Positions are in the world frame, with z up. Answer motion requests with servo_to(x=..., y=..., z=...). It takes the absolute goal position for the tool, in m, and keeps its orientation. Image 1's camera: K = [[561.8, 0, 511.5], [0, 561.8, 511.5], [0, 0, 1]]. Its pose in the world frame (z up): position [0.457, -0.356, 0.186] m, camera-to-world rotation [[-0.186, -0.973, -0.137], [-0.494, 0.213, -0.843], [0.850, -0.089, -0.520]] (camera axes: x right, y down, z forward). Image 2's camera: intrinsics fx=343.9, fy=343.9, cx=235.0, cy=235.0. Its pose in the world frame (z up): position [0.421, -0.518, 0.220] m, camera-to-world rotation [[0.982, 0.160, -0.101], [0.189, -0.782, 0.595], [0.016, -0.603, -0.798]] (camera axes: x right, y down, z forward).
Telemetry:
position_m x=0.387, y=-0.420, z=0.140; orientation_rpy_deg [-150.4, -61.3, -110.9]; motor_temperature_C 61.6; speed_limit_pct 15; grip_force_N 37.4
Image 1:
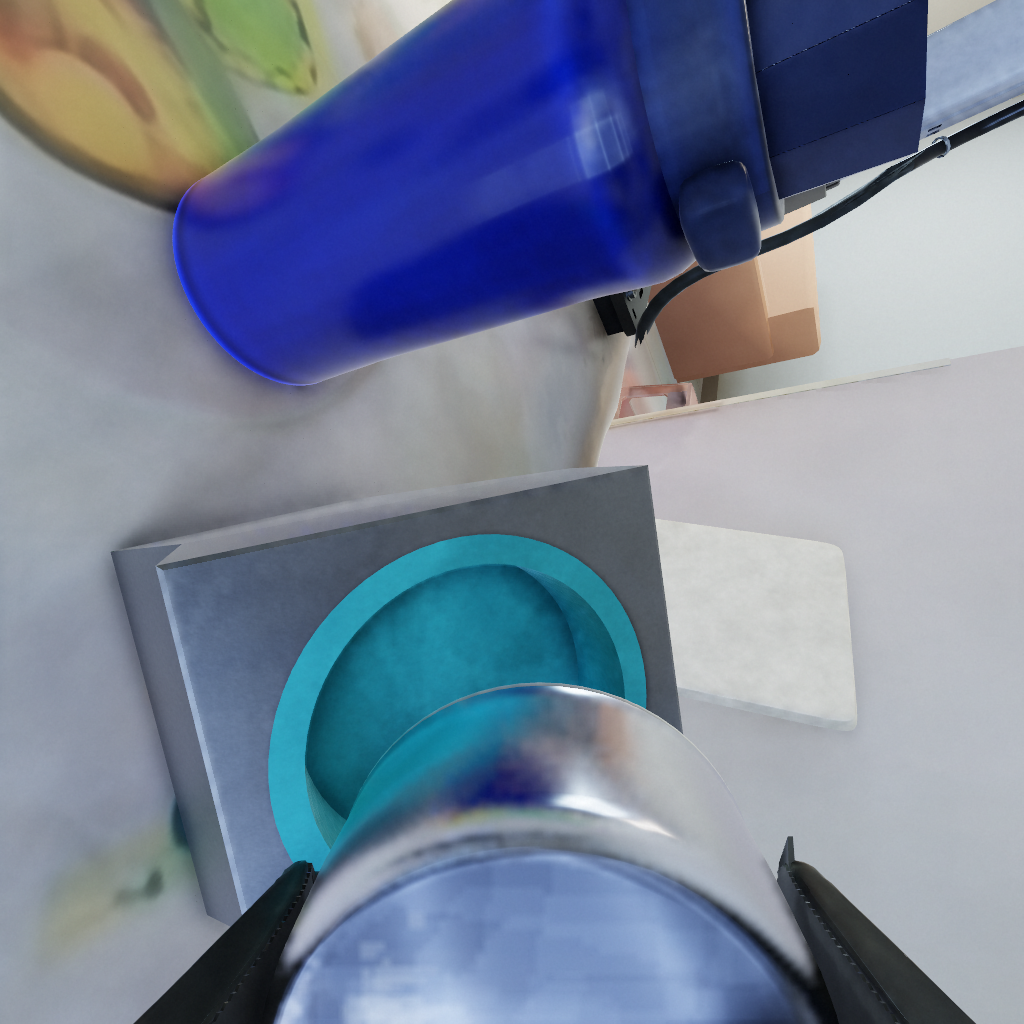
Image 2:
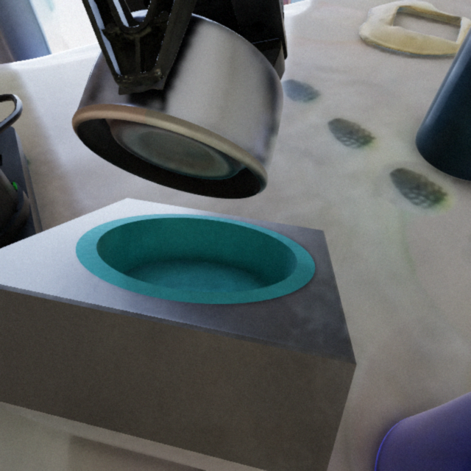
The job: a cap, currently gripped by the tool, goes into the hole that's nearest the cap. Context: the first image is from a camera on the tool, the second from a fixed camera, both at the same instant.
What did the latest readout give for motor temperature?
61.6 C
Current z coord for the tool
0.140
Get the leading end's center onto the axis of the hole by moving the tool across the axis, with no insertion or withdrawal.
servo_to(x=0.401, y=-0.422, z=0.142)
